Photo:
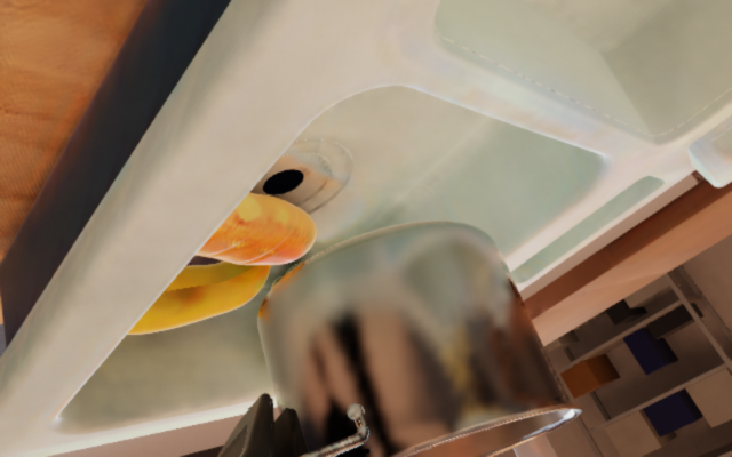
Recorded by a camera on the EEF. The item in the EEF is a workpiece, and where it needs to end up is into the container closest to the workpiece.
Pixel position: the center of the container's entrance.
[342, 299]
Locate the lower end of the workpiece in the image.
[376, 281]
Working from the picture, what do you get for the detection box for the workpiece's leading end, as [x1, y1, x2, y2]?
[260, 216, 485, 332]
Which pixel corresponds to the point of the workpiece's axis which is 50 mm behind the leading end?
[423, 415]
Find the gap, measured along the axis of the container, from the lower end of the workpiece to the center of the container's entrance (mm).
6 mm
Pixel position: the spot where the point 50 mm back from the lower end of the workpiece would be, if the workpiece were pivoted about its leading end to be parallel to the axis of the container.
[438, 410]
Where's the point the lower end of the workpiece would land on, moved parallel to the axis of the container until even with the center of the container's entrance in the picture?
[369, 267]
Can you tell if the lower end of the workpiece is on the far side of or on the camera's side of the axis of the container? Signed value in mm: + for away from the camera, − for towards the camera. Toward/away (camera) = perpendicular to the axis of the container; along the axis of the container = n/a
-20
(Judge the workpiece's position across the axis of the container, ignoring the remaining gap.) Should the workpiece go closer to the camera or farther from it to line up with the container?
Farther
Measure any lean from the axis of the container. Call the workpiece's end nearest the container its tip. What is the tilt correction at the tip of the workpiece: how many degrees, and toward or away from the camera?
2° toward the camera
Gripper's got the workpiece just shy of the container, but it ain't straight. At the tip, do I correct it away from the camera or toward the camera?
Toward
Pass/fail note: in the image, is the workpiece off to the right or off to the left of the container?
Off to the right
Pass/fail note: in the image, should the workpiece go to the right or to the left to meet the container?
To the left
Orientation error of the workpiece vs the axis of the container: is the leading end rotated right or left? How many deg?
right, 6°
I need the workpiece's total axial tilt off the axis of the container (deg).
7°
